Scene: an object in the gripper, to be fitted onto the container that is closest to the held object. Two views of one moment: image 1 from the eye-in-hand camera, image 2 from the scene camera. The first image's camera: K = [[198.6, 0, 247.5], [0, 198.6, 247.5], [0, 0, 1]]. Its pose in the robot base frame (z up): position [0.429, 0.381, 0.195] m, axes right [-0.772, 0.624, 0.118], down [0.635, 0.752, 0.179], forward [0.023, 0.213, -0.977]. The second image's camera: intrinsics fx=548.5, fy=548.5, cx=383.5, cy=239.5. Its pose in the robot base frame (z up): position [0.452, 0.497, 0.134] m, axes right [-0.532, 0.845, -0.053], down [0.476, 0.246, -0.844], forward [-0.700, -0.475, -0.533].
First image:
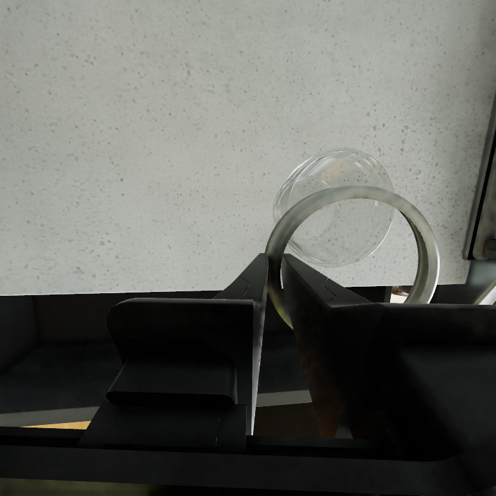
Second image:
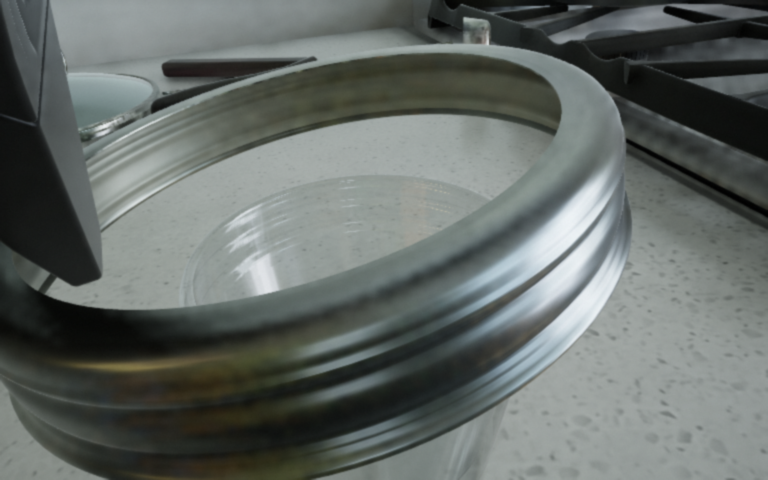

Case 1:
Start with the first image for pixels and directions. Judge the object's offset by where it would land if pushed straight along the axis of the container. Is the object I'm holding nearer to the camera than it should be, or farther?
It's nearer than it should be.
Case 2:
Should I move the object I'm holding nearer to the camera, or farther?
I should move it farther.
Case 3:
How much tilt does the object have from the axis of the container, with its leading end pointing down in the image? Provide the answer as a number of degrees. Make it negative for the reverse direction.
+1
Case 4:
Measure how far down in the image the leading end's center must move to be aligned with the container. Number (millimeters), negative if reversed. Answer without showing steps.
-33.9
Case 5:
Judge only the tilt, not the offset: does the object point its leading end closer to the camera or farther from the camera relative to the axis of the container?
Farther
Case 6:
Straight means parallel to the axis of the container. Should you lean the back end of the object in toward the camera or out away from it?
away
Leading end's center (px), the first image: [340, 266]
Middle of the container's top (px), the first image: [341, 211]
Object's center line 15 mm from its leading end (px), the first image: [353, 273]
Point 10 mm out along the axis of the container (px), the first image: [350, 211]
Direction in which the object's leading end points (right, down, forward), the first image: [0.03, -0.14, 0.99]
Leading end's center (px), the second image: [317, 226]
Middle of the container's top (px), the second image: [360, 247]
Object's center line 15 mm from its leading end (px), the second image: [289, 138]
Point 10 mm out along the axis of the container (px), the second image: [356, 210]
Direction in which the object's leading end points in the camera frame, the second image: [0.20, 0.82, 0.53]
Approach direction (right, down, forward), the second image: [0.05, 0.84, 0.53]
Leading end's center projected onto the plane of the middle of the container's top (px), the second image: [334, 352]
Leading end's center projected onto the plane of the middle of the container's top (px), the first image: [319, 256]
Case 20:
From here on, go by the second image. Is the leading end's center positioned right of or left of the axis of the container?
Left
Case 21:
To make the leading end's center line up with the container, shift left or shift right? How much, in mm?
Right, 7.5 mm
